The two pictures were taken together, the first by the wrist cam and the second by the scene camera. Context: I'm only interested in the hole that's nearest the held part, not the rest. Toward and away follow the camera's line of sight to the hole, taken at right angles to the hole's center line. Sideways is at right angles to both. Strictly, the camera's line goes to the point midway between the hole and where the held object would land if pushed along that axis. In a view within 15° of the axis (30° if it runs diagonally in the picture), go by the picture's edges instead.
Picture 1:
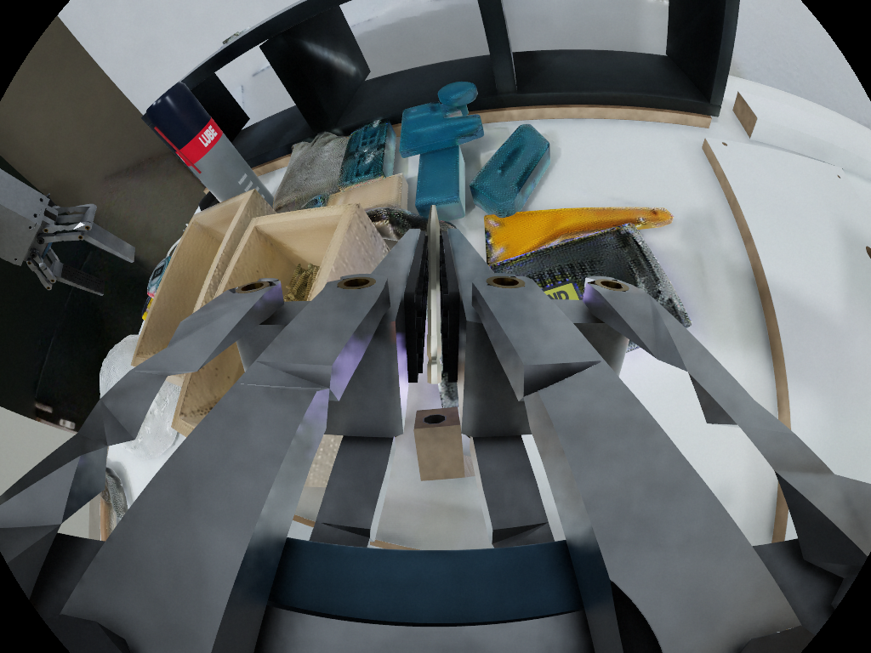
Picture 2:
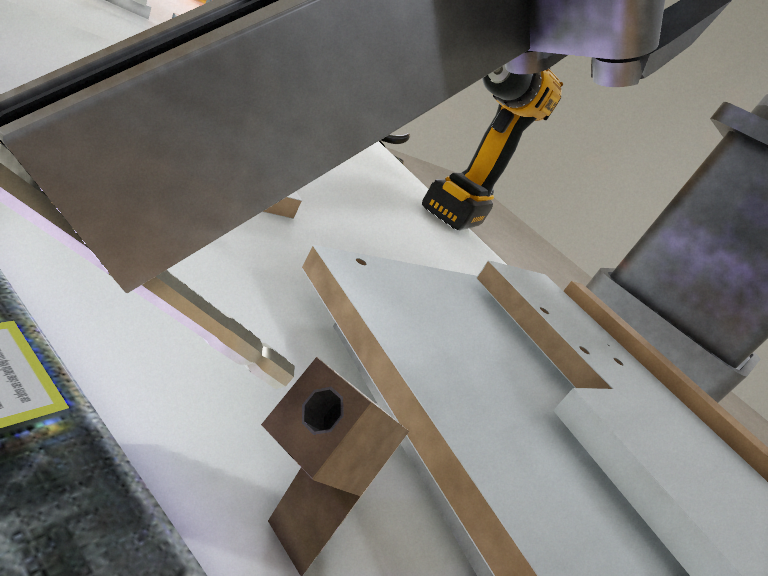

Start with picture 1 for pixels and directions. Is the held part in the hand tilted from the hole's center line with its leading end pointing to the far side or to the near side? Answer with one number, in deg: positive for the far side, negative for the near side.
1

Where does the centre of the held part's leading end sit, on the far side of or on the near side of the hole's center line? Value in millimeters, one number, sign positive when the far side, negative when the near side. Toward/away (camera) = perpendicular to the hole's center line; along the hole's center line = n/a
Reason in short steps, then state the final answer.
Picture 1: leading end at [434, 381], hole at [434, 419]
Picture 2: leading end at [281, 374], hole at [322, 410]
Let g be the gap along the axis, d the offset away from picture 1's camera, and s the offset to the right in picture 1
s ≈ 1.7 mm
In picture 1 it looks 15.9 mm out along the axis: 0.91 g + 0.41 d = 15.9
In picture 2 it looks -1.9 mm across the axis (down is positive): 0.99 d - 0.11 s = -1.9
Solving: g = 18.3 mm, d = -1.7 mm
Answer: -1.7

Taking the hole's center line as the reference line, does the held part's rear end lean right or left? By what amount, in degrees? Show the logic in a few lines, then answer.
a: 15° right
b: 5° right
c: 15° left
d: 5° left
Leading end at [434, 381]
50 mm back along its center line: [433, 261]
If it were straight, that would be at [422, 262]
The difference has a component of 11.4 px right
At about 2.49 px/mm, that's 11.4 / 2.49 = 4.6 mm
Its rear end leans asin(4.6 / 50) = 5° that way, so its leading end points left
Answer: b
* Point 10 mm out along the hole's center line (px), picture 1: [432, 398]
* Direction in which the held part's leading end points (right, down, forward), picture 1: [0.01, 0.99, 0.17]
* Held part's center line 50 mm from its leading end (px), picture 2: [66, 219]
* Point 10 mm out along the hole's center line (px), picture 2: [301, 397]
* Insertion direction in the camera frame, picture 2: [0.35, 0.47, 0.81]
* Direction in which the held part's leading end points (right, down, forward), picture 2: [0.40, 0.53, 0.75]
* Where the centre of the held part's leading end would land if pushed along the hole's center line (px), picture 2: [321, 400]
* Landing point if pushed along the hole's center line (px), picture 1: [438, 420]
